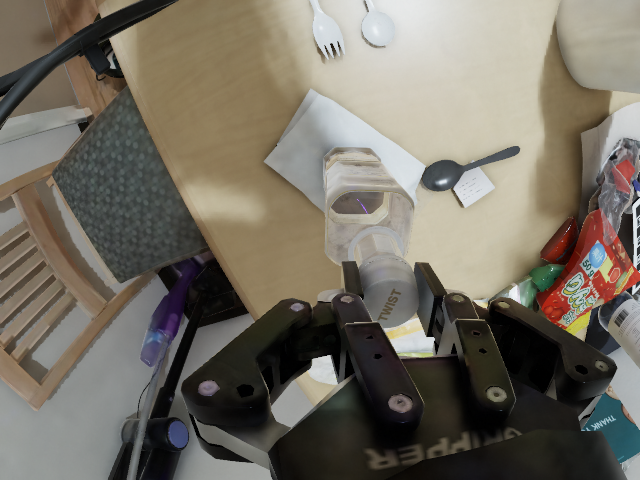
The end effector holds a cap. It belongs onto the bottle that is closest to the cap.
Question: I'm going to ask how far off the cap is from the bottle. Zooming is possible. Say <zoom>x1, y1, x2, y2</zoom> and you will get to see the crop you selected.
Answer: <zoom>340, 220, 440, 320</zoom>
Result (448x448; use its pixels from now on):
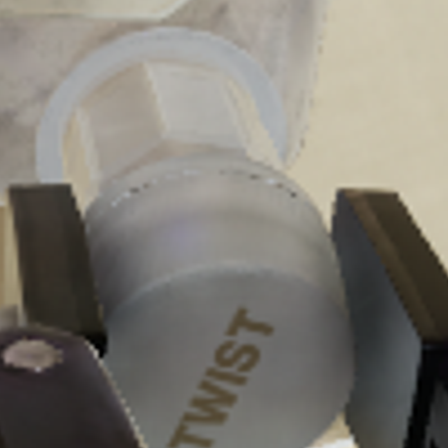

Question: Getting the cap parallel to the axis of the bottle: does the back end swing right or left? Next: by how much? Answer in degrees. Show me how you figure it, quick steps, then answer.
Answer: Leading end at (196, 273)
20 mm back along its center line: (221, 376)
If it were straight, that would be at (224, 374)
The difference has a component of 4.1 px left
At about 9.5 px/mm, that's 4.1 / 9.5 = 0.4 mm
Its back end leans asin(0.4 / 20) = 1° that way, so its leading end points right
Final answer: right, 1°

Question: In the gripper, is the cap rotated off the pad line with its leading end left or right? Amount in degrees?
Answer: 0°

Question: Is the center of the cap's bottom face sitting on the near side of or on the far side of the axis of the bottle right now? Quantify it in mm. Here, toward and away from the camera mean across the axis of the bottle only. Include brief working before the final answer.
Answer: Leading end at (196, 273), bottle at (184, 228)
Gap along the axis ≈ 2.2 mm
Pushed straight on, it lands at (193, 263)
Its miss has a component of 35.3 px to the far side
Scale that way ≈ 7.18 px/mm
Offset = 35.3 / 7.18 = 4.9 mm
Final answer: far side, 4.9 mm

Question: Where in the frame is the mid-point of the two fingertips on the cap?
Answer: (196, 262)

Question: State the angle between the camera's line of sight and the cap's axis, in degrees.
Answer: 34°

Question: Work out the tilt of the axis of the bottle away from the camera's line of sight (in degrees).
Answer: 32°

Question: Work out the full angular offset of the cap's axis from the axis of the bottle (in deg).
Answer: 1°
